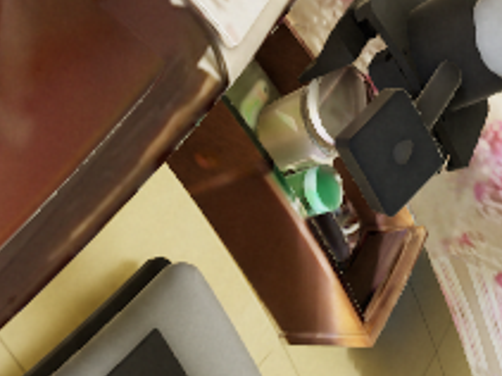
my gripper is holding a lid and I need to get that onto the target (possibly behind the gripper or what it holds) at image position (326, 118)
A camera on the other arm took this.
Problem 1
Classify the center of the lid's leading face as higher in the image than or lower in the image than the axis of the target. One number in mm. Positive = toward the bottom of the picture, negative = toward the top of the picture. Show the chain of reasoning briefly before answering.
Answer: Leading end at [339, 105], target at [326, 118]
Gap along the axis ≈ 16.0 mm
Pushed straight on, it lands at [323, 113]
Its miss has a component of 6.2 px toward the top of the picture
Scale that way ≈ 1.57 px/mm
Offset = 6.2 / 1.57 = 3.9 mm
=> -3.9
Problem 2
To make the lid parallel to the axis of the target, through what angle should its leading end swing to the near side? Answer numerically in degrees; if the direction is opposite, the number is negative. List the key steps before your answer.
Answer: If it were straight, the lid would be seen about 54° from end-on
It's seen about 36° from end-on
Its rear end leans 54 - 36 = 18° to the near side, so its leading end points to the far side
=> 18
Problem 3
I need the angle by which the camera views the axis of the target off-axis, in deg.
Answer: 52°
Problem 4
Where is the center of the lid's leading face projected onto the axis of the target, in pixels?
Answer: [343, 111]
